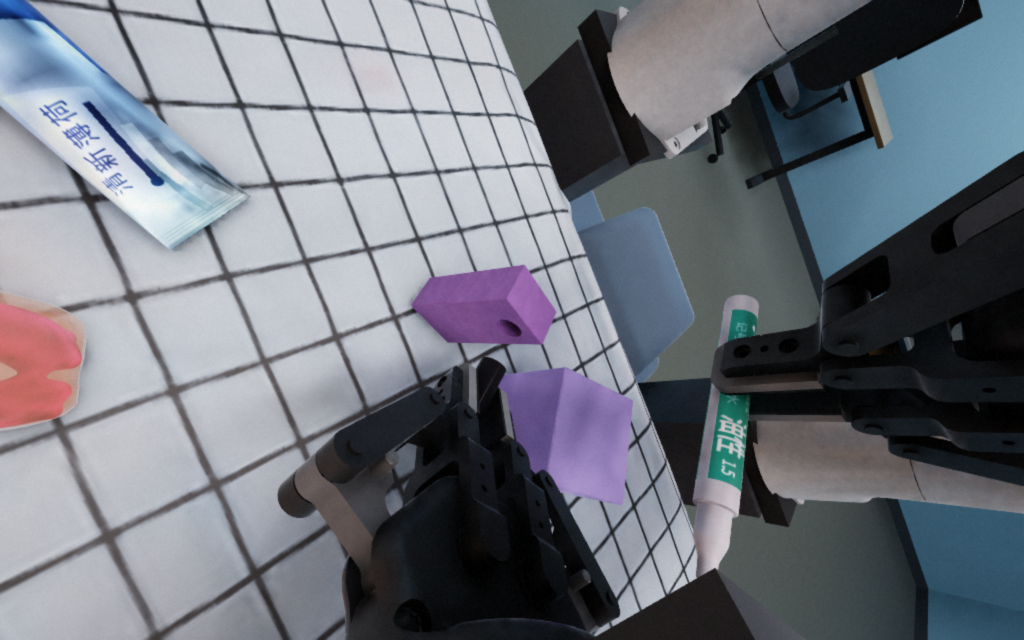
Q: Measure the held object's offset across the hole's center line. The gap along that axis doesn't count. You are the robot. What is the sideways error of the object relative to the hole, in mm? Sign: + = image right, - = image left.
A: +1.7 mm
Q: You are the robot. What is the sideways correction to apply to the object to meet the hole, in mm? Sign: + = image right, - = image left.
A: -1.7 mm
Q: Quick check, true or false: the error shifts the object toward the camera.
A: True
